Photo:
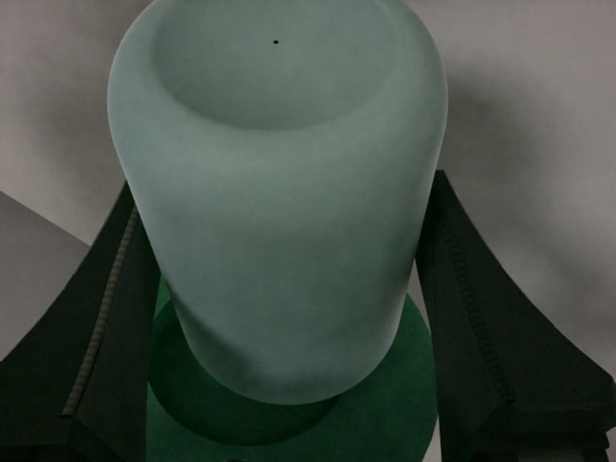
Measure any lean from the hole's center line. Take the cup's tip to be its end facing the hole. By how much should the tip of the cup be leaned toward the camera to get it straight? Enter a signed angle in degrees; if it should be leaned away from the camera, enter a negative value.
12°

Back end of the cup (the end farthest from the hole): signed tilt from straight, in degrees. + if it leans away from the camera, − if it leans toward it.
-12°

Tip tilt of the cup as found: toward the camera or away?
As found, the tip is tilted 12° away from the camera.

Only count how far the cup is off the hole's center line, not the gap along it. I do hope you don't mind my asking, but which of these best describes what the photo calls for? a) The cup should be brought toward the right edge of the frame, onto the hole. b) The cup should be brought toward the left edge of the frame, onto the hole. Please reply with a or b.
b

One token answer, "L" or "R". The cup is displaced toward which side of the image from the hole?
R

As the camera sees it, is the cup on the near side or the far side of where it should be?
the far side

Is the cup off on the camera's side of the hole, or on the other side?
the other side

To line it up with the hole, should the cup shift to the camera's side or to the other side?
the camera's side

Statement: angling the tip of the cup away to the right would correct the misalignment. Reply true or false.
false

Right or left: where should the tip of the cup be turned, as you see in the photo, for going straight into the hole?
left

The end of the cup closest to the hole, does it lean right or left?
It leans right.
